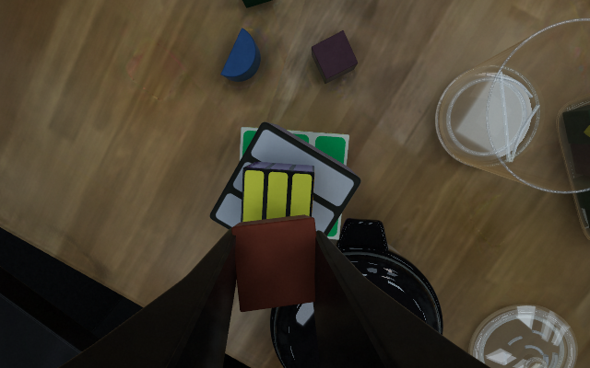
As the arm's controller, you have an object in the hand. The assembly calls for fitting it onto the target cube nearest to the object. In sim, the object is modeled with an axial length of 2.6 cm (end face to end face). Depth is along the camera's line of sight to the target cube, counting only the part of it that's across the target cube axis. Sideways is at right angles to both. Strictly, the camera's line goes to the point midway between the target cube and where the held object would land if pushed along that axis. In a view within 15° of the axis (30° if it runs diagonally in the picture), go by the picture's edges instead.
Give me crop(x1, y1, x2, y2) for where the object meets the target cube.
crop(210, 138, 440, 368)
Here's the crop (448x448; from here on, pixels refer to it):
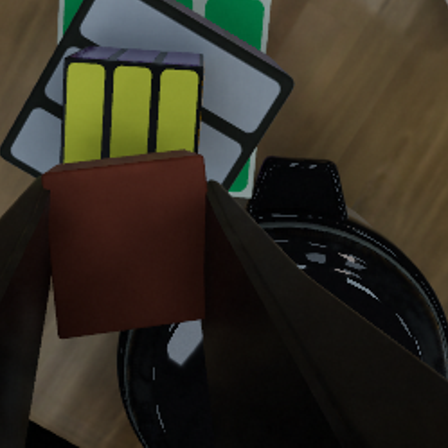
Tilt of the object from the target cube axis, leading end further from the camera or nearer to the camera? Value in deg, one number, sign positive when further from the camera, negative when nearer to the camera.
14
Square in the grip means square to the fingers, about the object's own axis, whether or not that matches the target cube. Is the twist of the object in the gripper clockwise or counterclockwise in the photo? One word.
counterclockwise
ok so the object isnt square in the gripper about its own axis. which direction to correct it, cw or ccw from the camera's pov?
cw
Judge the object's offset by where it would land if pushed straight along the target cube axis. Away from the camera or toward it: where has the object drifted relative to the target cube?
Away from it
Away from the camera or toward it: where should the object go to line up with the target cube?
Toward it
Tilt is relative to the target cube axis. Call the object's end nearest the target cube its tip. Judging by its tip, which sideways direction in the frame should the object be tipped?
Right
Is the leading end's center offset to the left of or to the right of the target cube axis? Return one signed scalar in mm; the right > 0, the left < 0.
6.4
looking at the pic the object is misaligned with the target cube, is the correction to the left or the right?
to the left
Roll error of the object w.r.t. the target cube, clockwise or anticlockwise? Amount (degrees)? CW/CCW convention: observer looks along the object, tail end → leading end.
10° anticlockwise
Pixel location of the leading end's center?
(128, 222)
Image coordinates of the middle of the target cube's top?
(129, 130)
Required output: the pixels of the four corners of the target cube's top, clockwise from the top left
(63, 56), (204, 66), (194, 203), (57, 192)
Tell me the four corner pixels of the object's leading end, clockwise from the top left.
(54, 164), (186, 148), (201, 279), (68, 297)
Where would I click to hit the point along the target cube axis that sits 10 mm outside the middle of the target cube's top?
(123, 141)
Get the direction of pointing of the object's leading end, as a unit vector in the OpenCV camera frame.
[-0.08, 0.06, 1.00]
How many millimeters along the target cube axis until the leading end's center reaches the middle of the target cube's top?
Hard to tell when looking along the axis: roughly 7 to 22 mm. A look from the side would help.
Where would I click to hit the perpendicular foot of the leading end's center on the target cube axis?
(123, 142)
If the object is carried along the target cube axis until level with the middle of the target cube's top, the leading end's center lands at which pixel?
(133, 205)
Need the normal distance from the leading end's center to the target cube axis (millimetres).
15.9
